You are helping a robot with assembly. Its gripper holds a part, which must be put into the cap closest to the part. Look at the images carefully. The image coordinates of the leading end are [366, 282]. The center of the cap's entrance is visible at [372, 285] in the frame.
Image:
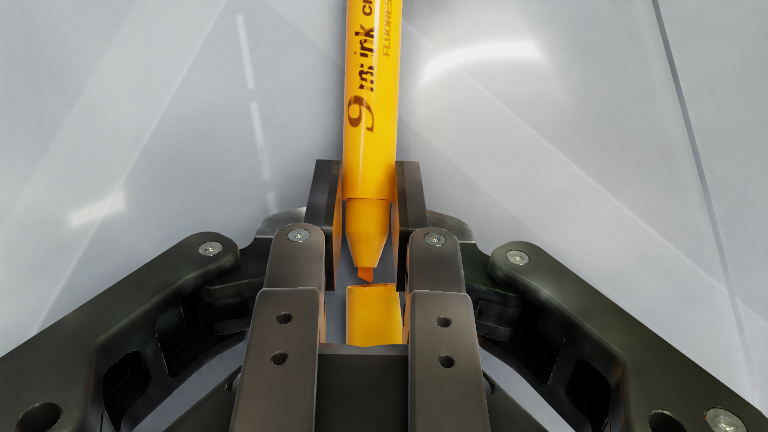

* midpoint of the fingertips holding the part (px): [367, 188]
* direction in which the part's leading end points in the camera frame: [-0.03, 1.00, -0.05]
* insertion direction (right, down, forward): [0.06, 1.00, -0.07]
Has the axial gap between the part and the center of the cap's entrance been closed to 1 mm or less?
yes
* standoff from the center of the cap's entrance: 0.7 mm
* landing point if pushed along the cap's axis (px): [366, 285]
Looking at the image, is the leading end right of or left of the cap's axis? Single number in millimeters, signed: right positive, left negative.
-1.6
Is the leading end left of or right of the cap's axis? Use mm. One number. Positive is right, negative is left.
-1.6
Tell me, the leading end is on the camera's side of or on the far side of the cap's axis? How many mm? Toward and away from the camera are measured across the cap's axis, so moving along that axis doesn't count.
Unclear from this view: somewhere between 3.0 mm to the camera's side and 18.0 mm to the far side. I'd look again from closer, or from another side.
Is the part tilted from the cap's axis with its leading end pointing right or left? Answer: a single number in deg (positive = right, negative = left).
-5
